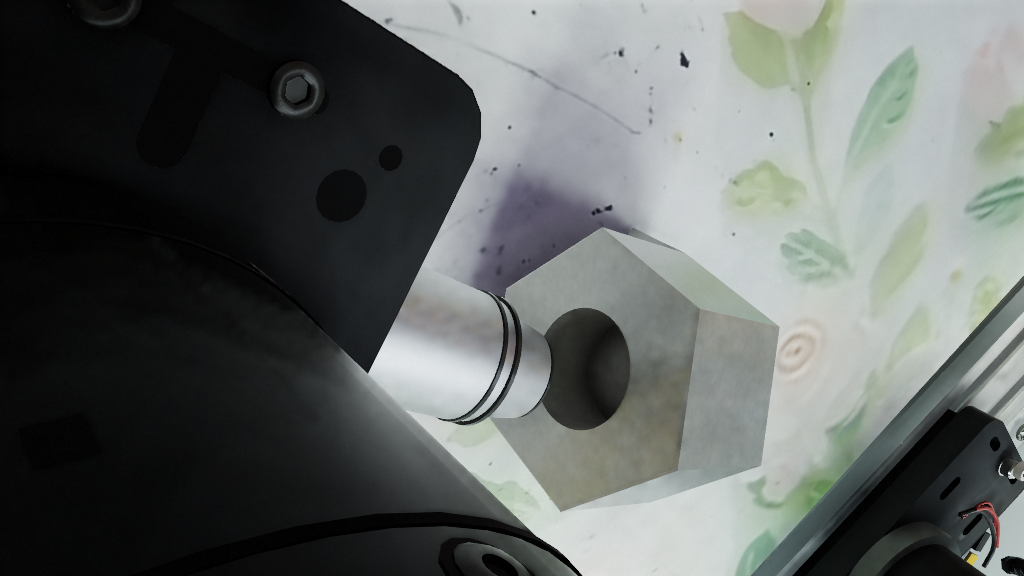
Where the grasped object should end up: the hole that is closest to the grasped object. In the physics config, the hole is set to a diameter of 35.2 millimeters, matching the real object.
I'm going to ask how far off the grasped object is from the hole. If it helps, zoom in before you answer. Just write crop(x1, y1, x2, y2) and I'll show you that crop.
crop(320, 250, 640, 570)
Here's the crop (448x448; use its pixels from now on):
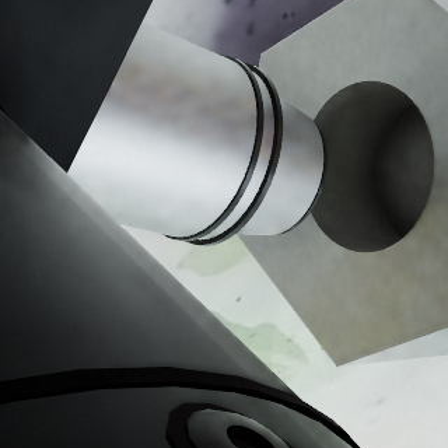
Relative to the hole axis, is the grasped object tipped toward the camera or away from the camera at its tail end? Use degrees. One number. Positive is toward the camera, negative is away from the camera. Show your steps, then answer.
Leading end at [285, 173]
30 mm back along its center line: [159, 133]
If it were straight, that would be at [166, 164]
The difference has a component of 12.1 px away from the camera
At about 3.62 px/mm, that's 12.1 / 3.62 = 3.3 mm
Its tail end leans asin(3.3 / 30) = 6° that way, so its leading end points toward the camera
Answer: -6
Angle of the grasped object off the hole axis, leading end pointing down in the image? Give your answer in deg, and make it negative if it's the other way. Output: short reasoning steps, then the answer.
Leading end at [285, 173]
30 mm back along its center line: [159, 133]
If it were straight, that would be at [166, 164]
The difference has a component of 29.8 px up in the image
At about 5.72 px/mm, that's 29.8 / 5.72 = 5.2 mm
Its tail end leans asin(5.2 / 30) = 10° that way, so its leading end points down in the image
Answer: 10
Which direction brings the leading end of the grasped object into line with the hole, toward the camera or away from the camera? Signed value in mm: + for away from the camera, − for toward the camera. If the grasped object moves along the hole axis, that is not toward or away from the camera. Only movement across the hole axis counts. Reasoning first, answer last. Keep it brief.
Leading end at [285, 173], hole at [364, 165]
Gap along the axis ≈ 20.6 mm
Pushed straight in, it lands at [353, 179]
Its miss has a component of 9.3 px away from the camera
Scale that way ≈ 3.72 px/mm
Offset = 9.3 / 3.72 = 2.5 mm
Answer: -2.5
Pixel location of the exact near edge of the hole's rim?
[434, 171]
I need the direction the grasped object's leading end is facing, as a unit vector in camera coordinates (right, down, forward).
[0.75, 0.31, 0.59]
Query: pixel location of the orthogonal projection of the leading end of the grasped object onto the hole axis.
[296, 158]
